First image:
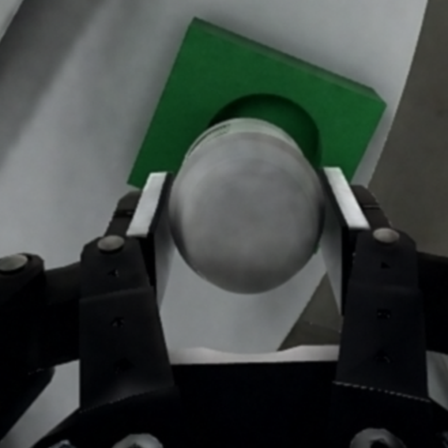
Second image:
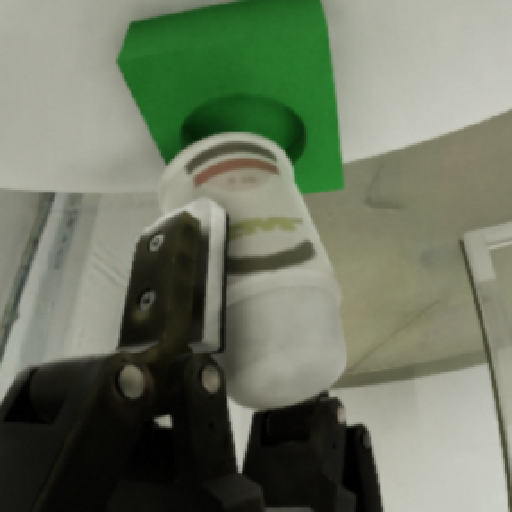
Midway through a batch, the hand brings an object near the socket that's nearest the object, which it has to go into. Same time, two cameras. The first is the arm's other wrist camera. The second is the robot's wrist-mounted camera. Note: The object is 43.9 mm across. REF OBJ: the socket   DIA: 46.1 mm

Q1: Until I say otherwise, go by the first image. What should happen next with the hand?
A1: Swing the object's rear end 17.1 deg away from the camera, pivoting on its leading end. Shift the object 6.8 mm right and 1.4 mm towards the camera. Then slide it straight in.
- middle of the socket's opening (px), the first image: (262, 151)
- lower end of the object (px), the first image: (244, 183)
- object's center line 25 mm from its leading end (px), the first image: (245, 194)
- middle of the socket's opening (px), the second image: (243, 141)
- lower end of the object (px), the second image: (225, 186)
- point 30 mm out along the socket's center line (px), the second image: (241, 209)
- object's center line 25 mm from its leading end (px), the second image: (244, 244)
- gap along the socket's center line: 24.1 mm
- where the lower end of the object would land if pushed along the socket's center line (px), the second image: (228, 132)
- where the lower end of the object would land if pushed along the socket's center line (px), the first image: (244, 155)
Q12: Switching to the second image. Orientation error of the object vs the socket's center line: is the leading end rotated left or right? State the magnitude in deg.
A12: left, 14.0 deg
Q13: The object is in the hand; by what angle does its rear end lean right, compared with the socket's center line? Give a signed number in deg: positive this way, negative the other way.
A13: 14.0
